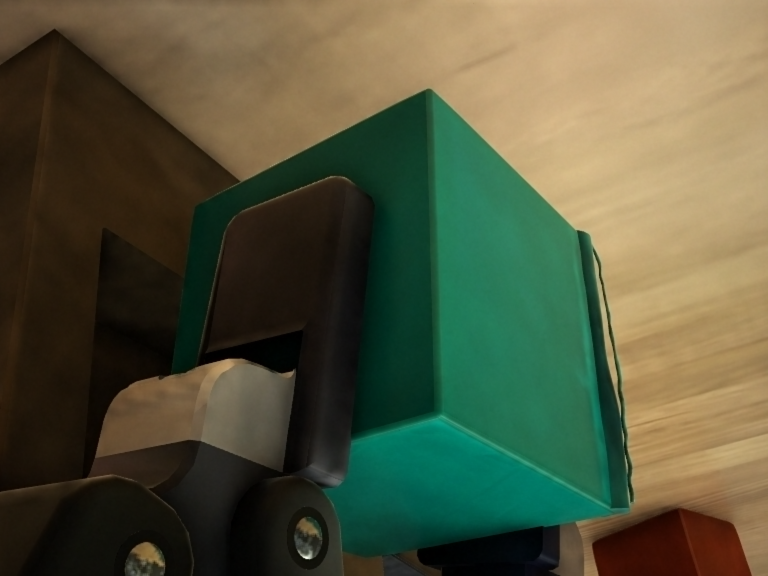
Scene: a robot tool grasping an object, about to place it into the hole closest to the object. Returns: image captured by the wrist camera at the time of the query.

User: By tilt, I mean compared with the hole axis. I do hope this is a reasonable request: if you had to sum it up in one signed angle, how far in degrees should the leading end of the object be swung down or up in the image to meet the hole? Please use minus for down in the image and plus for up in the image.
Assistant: -3°

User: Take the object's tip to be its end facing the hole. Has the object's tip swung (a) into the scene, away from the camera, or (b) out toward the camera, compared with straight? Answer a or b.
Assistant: a

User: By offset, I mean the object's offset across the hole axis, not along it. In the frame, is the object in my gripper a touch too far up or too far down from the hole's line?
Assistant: down

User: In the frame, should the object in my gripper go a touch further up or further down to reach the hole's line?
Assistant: up

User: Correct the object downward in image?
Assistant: No

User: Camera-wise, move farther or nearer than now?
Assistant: Nearer

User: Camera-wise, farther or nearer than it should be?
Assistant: Farther

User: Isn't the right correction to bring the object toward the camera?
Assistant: Yes
